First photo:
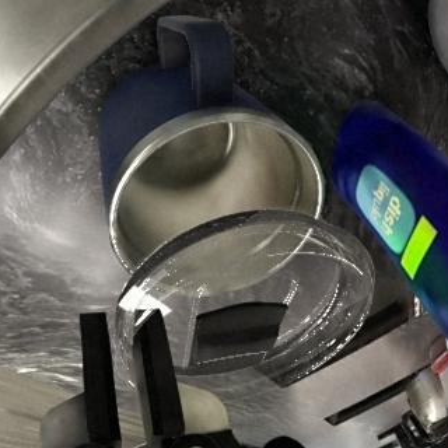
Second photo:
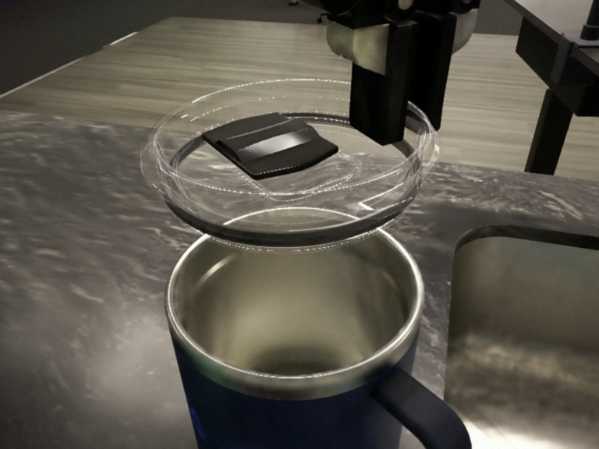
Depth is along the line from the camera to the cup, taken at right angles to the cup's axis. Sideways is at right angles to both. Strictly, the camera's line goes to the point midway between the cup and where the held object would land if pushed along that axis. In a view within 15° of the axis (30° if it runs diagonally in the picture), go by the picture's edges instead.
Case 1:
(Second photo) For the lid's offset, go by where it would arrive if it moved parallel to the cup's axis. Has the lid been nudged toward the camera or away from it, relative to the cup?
Away from it
